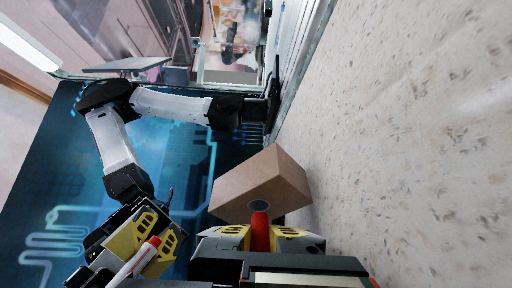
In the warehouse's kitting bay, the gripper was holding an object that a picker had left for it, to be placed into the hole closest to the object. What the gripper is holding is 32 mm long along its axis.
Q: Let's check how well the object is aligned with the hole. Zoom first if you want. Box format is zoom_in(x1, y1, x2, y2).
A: zoom_in(200, 180, 300, 280)
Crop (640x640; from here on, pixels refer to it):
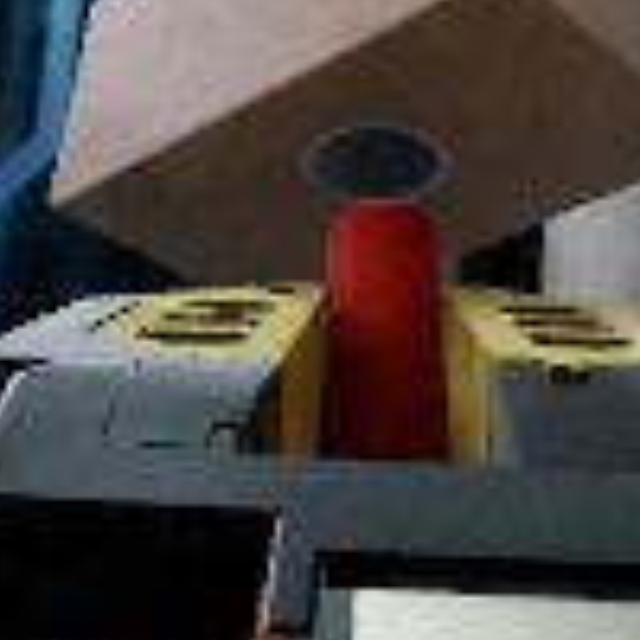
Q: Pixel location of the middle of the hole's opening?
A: (375, 164)
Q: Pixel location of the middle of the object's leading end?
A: (386, 236)
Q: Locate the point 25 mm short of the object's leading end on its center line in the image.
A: (383, 422)
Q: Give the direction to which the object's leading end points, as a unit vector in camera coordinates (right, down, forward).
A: [0.04, -0.57, 0.82]
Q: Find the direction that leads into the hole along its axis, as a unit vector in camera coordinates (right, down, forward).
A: [0.01, -0.64, 0.77]
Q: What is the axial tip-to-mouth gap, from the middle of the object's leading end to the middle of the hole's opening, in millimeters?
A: 10 mm
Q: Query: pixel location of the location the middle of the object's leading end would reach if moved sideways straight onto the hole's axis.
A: (375, 230)
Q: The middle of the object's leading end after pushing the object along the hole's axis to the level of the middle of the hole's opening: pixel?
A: (386, 170)
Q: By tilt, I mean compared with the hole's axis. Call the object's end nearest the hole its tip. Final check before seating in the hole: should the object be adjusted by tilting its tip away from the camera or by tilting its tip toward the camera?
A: It should be adjusted by tilting its tip 5° toward the camera.
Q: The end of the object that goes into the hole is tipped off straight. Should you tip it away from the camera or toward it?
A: toward
